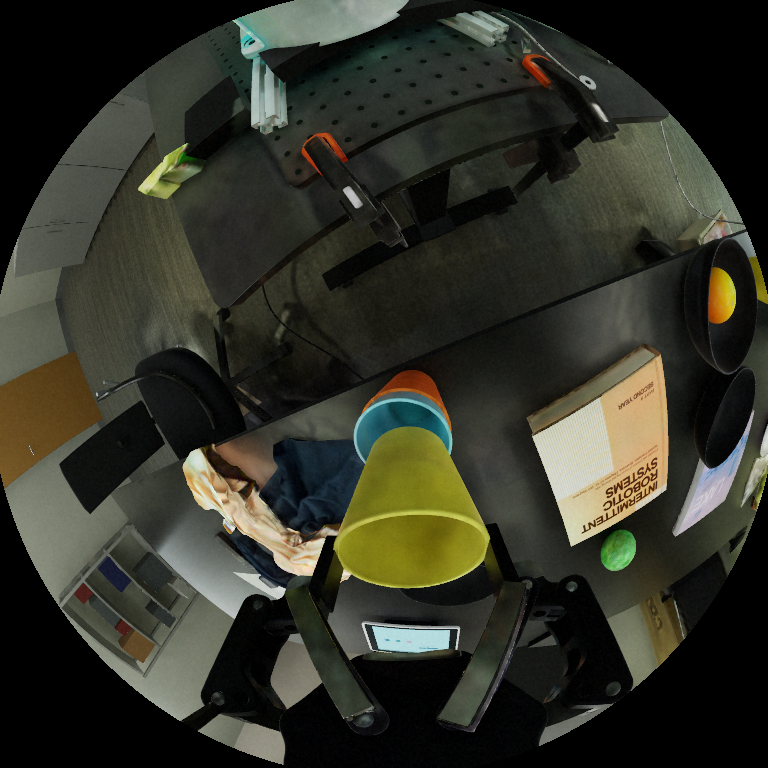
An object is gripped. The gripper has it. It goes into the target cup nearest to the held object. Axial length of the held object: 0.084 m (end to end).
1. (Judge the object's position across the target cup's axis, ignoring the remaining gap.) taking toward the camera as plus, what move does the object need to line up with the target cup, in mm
-1.5 mm
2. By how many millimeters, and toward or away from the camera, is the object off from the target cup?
1.5 mm toward the camera.
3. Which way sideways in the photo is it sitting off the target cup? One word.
right
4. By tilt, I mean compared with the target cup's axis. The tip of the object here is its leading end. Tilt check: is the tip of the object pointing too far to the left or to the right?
left
